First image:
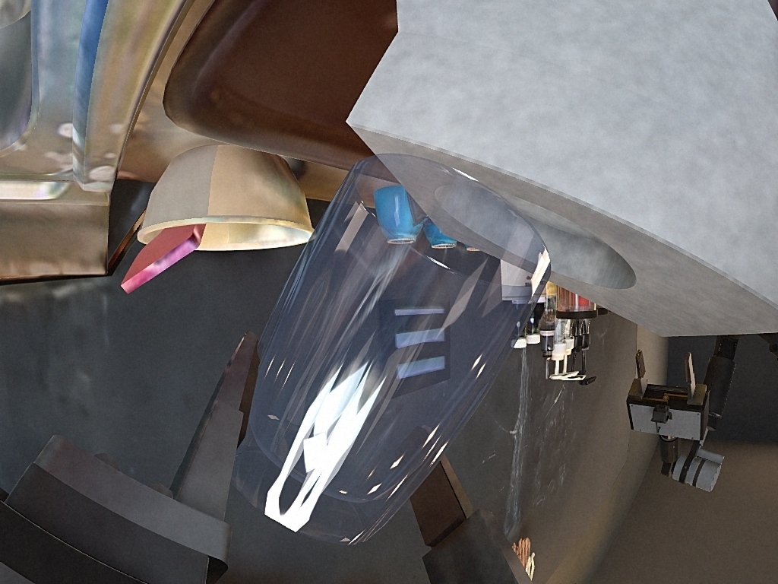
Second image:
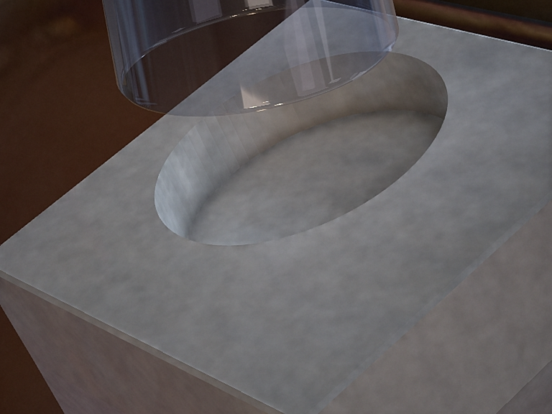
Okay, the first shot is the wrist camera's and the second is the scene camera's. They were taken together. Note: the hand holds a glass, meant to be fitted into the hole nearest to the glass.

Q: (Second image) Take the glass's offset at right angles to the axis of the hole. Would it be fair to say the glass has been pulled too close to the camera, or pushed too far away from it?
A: pushed
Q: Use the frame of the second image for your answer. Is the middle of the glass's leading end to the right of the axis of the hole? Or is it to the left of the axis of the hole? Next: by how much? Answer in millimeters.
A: 0 mm
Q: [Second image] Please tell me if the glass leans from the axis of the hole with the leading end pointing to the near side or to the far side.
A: Near side
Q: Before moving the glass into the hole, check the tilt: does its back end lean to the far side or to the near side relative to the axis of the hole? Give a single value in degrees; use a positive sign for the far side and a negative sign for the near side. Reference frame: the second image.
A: +6
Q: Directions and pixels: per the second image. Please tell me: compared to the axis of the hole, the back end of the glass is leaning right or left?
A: Right
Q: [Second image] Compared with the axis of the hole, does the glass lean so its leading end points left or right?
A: Left
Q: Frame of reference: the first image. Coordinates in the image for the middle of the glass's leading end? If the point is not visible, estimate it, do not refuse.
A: (447, 228)
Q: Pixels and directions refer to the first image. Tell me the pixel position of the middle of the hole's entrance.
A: (533, 241)
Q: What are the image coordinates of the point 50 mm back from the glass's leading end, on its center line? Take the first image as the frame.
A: (376, 355)
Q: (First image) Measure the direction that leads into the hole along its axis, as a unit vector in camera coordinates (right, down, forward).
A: [0.43, -0.90, -0.05]
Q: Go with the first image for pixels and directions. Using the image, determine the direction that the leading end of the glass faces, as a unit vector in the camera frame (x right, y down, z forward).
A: [0.49, -0.85, 0.19]
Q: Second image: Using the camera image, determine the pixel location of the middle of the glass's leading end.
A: (258, 58)
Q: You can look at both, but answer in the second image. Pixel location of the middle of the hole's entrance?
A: (298, 143)
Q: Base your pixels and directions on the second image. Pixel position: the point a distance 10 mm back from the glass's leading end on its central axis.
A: (251, 24)
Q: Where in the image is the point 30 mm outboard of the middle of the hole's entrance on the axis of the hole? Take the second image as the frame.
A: (255, 49)
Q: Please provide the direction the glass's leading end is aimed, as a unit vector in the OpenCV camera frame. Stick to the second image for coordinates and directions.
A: [0.18, 0.89, 0.42]
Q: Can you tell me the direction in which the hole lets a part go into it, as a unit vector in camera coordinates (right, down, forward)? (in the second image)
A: [0.37, 0.77, 0.52]
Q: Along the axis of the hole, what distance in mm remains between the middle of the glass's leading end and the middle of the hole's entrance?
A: 11 mm
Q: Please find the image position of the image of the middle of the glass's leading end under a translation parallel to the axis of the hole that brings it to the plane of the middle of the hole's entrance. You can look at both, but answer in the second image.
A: (273, 91)
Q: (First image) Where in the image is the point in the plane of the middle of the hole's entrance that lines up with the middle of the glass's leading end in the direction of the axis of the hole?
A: (460, 200)
